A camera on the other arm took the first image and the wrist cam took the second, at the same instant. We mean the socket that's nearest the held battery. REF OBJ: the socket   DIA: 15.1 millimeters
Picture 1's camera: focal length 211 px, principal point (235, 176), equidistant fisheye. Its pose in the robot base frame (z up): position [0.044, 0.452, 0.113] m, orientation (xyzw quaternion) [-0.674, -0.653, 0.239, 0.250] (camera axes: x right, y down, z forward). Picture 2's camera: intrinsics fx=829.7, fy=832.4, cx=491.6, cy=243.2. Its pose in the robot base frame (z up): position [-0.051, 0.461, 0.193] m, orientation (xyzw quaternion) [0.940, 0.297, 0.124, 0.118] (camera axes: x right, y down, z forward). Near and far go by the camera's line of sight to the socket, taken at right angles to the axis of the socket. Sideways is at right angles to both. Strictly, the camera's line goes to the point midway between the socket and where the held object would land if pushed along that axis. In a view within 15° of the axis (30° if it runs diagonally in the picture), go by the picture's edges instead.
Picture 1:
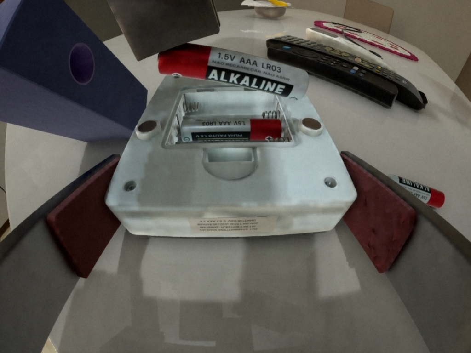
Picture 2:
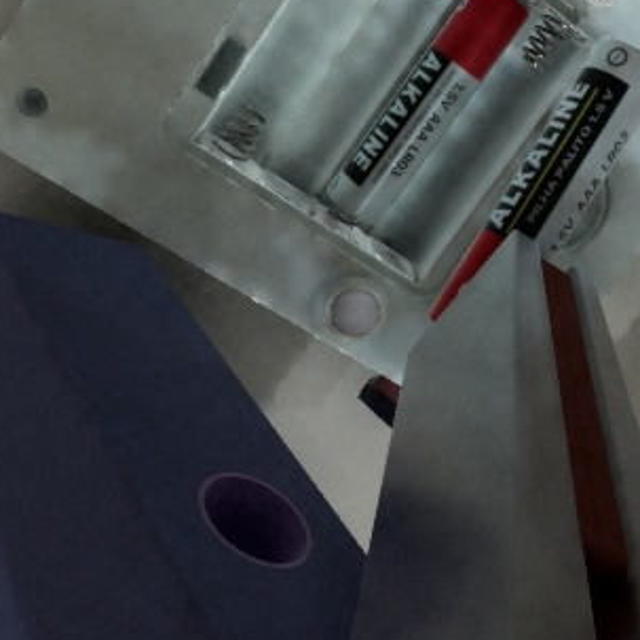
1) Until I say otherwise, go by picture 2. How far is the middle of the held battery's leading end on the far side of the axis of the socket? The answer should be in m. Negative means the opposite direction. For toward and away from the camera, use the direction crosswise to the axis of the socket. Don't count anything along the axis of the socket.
0.0041
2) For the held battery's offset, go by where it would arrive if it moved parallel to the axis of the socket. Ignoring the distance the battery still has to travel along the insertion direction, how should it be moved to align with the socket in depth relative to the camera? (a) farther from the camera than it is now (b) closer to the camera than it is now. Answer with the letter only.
b
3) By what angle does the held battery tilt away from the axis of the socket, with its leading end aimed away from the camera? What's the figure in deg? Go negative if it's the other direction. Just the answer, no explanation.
-13
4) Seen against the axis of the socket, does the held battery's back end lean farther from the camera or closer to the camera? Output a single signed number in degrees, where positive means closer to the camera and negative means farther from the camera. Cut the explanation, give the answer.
-13
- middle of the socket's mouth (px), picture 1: (82, 63)
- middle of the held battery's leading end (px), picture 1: (158, 56)
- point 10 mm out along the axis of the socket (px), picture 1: (104, 57)
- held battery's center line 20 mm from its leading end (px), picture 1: (226, 66)
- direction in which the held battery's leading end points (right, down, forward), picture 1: [-0.97, -0.13, -0.21]
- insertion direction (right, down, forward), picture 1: [-1.00, 0.02, -0.03]
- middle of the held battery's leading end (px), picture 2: (454, 345)
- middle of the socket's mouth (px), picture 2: (257, 518)
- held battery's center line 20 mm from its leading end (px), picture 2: (536, 214)
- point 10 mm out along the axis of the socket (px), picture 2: (299, 459)
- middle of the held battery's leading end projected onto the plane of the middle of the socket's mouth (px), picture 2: (312, 537)
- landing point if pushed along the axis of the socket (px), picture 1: (71, 76)
